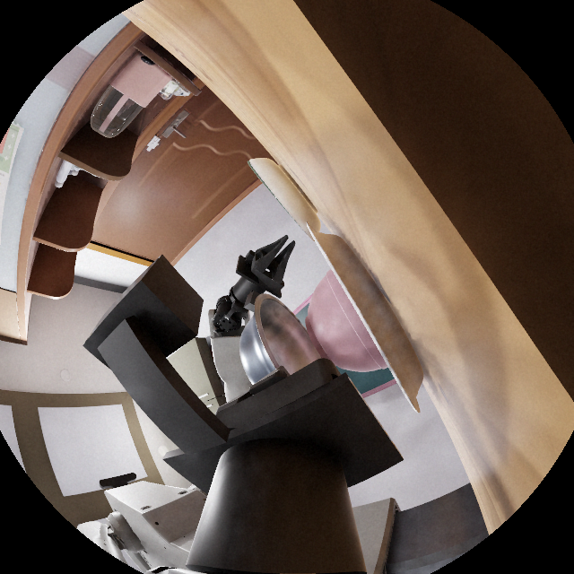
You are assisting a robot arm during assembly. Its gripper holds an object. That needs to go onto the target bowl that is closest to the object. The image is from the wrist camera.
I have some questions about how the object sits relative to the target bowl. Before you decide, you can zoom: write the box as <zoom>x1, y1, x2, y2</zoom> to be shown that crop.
<zoom>200, 230, 400, 430</zoom>
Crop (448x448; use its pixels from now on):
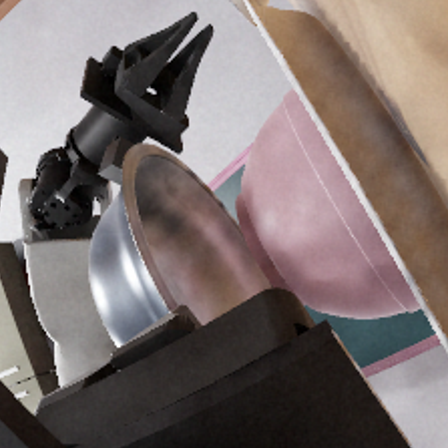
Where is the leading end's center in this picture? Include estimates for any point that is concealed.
[225, 267]
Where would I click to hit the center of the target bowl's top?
[273, 249]
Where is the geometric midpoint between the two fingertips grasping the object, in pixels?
[187, 324]
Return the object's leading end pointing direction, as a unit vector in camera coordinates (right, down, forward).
[0.80, -0.56, -0.21]
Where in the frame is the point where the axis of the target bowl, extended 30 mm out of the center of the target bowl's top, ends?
[225, 275]
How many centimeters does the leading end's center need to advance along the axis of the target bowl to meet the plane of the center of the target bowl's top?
2.5 cm
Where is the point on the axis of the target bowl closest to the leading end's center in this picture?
[232, 271]
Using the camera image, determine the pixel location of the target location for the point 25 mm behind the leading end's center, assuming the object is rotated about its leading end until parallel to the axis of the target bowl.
[187, 288]
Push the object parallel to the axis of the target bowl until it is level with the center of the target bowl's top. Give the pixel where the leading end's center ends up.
[266, 244]
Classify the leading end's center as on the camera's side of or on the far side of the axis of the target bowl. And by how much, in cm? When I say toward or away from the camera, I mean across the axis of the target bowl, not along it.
Can't tell exactly from this view: probably between 1.1 cm to the camera's side and 0.4 cm to the far side. A closer look or another angle would help.
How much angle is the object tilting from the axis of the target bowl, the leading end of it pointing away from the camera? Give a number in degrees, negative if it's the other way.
4
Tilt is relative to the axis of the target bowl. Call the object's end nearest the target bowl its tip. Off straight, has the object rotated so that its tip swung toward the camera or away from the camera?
Away from the camera
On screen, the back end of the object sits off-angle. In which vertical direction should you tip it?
Up
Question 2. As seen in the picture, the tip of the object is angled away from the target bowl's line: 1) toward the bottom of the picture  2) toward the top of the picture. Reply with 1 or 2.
2
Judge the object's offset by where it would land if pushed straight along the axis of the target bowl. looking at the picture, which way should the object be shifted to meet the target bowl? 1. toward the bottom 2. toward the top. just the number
1
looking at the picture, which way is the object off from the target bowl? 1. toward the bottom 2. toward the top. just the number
2
